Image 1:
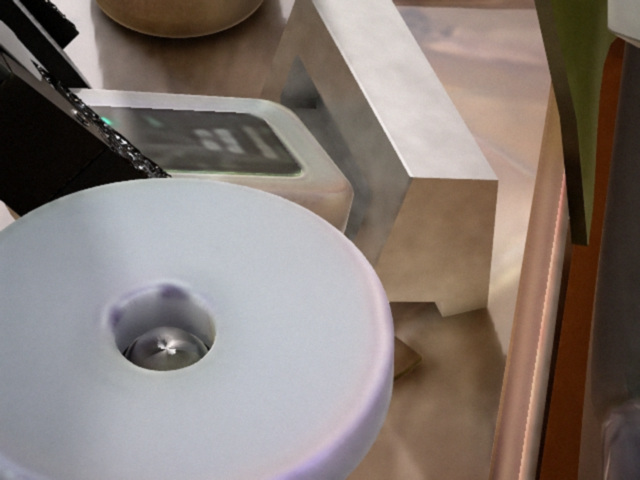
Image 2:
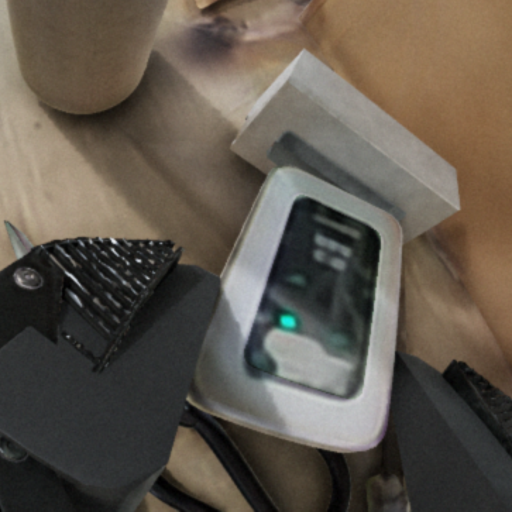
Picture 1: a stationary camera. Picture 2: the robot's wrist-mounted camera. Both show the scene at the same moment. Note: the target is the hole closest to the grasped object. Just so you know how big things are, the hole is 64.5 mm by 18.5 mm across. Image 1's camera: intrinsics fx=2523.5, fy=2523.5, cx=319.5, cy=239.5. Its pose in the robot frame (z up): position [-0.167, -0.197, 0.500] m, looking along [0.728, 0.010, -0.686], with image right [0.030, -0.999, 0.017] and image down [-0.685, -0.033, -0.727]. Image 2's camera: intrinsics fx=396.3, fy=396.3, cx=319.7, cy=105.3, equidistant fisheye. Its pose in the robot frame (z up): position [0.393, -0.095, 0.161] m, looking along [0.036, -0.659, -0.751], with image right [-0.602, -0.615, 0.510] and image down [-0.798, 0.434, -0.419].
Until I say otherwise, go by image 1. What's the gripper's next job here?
Roll the grasped object 11° clockwise, as seen from its back end. Shift the grasped object 6.3 mm up in the image. Then push it straight in.
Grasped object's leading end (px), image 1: (320, 168)
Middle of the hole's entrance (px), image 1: (323, 146)
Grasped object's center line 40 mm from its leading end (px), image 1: (189, 163)
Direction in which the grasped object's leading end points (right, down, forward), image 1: [0.90, 0.02, 0.44]
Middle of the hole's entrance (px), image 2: (338, 186)
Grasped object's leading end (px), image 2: (335, 197)
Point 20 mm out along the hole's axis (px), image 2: (330, 223)
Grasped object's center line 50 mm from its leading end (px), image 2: (311, 300)
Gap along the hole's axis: 0.5 mm
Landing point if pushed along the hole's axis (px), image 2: (335, 197)
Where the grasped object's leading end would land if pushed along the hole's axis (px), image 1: (321, 168)
